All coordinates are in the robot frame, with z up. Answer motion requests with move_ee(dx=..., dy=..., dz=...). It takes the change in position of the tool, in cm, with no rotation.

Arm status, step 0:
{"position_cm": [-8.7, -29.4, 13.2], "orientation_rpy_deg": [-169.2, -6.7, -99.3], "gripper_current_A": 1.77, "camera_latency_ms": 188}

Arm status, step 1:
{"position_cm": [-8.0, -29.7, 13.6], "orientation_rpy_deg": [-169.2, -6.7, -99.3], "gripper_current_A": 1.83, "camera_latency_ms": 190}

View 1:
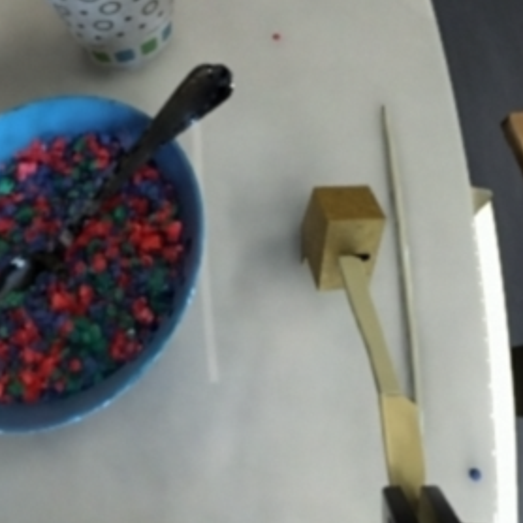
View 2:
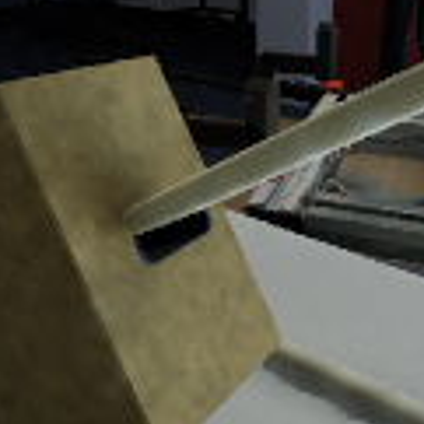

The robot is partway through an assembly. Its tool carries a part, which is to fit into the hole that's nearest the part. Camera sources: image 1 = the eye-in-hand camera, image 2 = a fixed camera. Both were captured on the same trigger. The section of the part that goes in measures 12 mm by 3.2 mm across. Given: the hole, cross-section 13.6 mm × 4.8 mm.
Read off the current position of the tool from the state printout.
[-8.0, -29.7, 13.6]
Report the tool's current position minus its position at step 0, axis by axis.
[0.7, -0.3, 0.4]
